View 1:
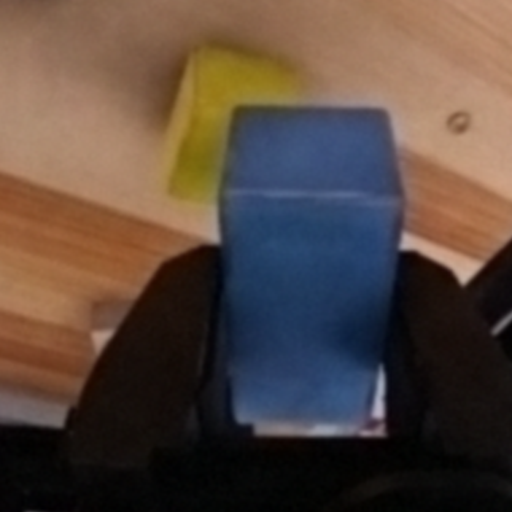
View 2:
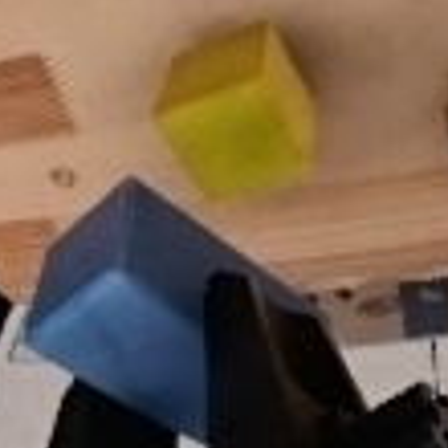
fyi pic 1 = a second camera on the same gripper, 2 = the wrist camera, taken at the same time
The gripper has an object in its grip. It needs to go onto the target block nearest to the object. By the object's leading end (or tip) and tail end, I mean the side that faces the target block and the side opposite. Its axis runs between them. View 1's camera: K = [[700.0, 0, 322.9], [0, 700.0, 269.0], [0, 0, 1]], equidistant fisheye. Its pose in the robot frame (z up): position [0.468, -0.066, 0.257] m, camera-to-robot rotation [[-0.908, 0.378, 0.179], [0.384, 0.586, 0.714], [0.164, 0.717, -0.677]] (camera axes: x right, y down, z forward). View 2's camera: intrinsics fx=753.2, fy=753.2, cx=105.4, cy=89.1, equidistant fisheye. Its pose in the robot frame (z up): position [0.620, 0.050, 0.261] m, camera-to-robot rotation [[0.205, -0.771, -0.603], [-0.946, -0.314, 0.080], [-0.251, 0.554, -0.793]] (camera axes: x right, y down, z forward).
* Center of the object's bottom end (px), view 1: (305, 230)
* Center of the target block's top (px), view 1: (236, 163)
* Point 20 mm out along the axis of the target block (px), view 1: (242, 216)
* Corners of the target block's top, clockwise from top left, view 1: (196, 99), (313, 126), (271, 218), (164, 198)
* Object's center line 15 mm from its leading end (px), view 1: (306, 279)
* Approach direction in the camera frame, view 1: [-0.16, -0.72, 0.68]
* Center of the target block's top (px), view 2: (231, 146)
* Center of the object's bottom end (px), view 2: (193, 284)
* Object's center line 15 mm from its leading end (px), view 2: (191, 335)
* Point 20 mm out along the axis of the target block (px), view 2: (220, 203)
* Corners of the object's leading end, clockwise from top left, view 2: (44, 247), (131, 169), (333, 314), (242, 372)
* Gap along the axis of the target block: 32.7 mm
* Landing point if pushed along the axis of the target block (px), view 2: (215, 187)
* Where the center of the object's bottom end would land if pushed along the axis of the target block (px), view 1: (286, 139)
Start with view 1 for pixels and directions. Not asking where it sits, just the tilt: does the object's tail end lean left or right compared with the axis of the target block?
Left
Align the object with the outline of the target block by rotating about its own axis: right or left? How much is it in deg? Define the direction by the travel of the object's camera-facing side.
19° right
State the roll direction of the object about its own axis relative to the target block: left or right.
Left
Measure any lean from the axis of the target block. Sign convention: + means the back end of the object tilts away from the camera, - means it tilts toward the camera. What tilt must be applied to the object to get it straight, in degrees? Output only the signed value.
+4
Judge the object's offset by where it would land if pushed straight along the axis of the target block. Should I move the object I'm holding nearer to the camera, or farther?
I should move it farther.
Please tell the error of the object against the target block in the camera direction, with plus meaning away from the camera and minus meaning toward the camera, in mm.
-4.7 mm
